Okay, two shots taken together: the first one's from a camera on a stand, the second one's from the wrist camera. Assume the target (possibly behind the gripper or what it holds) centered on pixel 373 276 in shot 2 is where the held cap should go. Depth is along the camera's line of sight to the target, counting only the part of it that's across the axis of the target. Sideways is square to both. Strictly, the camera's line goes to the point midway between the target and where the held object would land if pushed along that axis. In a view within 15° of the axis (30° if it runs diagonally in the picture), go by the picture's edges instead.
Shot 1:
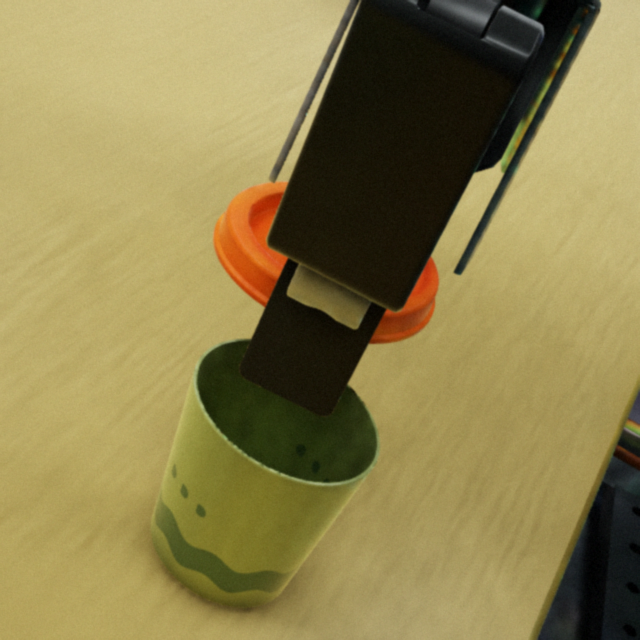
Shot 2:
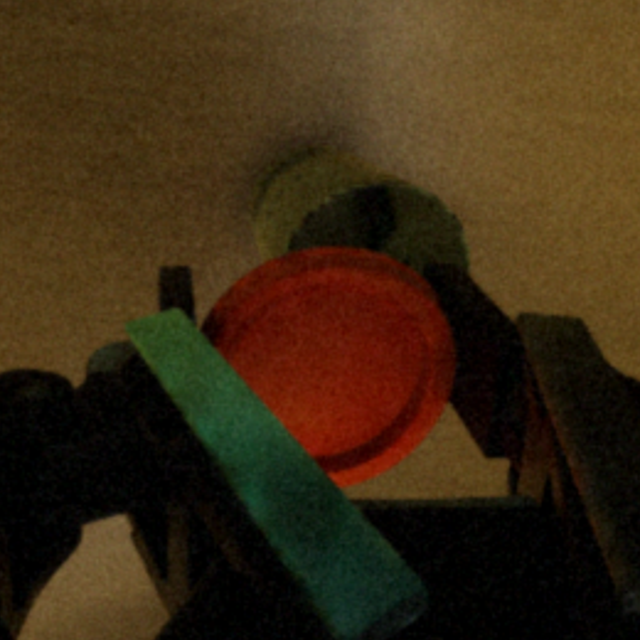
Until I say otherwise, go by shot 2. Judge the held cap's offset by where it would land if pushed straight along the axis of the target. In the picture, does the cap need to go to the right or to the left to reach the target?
It needs to go to the right.

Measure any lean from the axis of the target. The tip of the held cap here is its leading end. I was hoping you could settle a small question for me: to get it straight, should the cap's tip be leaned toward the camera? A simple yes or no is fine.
No

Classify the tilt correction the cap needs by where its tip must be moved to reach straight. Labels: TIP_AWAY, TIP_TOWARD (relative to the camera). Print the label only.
TIP_AWAY

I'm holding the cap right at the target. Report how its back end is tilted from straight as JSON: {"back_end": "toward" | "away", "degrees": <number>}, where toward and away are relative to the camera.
{"back_end": "away", "degrees": 4}
